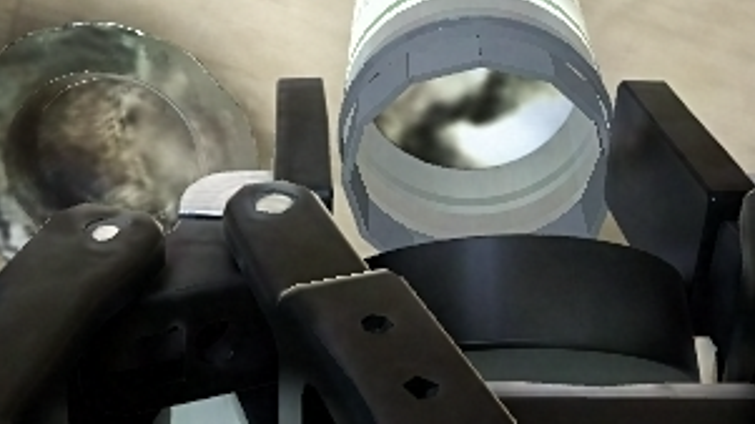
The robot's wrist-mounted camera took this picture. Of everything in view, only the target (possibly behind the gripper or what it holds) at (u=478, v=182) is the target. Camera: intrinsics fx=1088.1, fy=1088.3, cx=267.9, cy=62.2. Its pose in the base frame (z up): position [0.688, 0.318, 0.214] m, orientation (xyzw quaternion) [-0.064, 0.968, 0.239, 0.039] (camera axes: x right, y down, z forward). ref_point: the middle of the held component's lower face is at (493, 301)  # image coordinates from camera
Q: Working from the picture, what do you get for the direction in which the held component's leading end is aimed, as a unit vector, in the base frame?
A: [0.14, -0.52, -0.85]
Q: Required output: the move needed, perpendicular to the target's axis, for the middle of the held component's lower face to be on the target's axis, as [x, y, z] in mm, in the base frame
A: [0.2, 0.1, 0.0]
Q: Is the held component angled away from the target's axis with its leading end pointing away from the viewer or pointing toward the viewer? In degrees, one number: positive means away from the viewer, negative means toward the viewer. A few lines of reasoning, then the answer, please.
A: If it were straight, the held component would be seen about 40° from end-on
It's seen about 72° from end-on
Its back end leans 72 - 40 = 32° away from the viewer, so its leading end points toward the viewer
=> -32
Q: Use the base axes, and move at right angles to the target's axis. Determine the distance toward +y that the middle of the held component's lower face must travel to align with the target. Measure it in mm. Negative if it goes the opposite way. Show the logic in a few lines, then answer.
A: Move to the right ≈ -0.2 mm, along [-0.96, -0.28, 0.00]
Move away from the viewer ≈ 0.1 mm, along [-0.28, 0.96, 0.00]
y: -0.2 × -0.28 + 0.1 × 0.96 = 0.2 mm
=> +0.2
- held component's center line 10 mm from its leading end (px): (500, 373)
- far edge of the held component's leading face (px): (500, 352)
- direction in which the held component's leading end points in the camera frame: [0.01, -0.86, 0.51]
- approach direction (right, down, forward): [0.11, -0.46, 0.88]
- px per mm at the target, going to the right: 6.3
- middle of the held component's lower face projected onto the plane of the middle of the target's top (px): (479, 182)
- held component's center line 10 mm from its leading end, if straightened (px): (499, 351)
